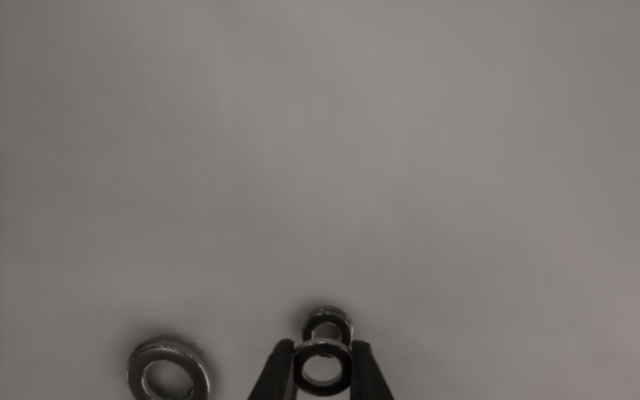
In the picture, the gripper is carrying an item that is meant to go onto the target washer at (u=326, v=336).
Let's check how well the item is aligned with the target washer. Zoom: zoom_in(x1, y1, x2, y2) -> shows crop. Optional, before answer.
zoom_in(220, 170, 450, 400)
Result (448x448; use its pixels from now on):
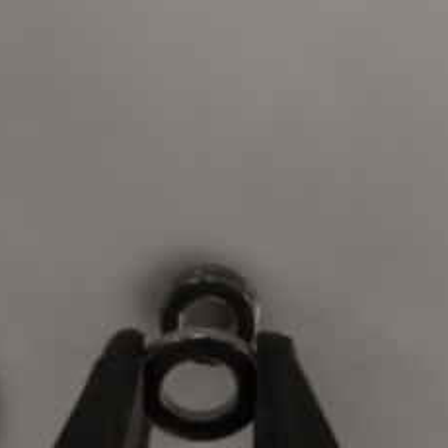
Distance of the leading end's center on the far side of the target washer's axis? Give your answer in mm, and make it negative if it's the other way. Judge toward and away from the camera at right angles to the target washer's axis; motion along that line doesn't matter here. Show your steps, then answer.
Leading end at [199, 381], target washer at [208, 324]
Gap along the axis ≈ 29.6 mm
Pushed straight on, it lands at [212, 273]
Its miss has a component of 51.0 px to the near side
Scale that way ≈ 4.62 px/mm
Offset = 51.0 / 4.62 = 11.0 mm
Answer: -11.0
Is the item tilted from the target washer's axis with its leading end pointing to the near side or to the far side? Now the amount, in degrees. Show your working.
If it were straight, the item would be seen about 39° from end-on
It's seen about 45° from end-on
Its back end leans 45 - 39 = 6° to the far side, so its leading end points to the near side
Answer: near side, 6 degrees
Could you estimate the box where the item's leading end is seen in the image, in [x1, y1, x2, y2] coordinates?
[132, 326, 265, 432]
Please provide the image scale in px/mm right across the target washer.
5.1
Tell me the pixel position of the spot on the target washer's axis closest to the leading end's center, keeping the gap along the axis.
[194, 444]
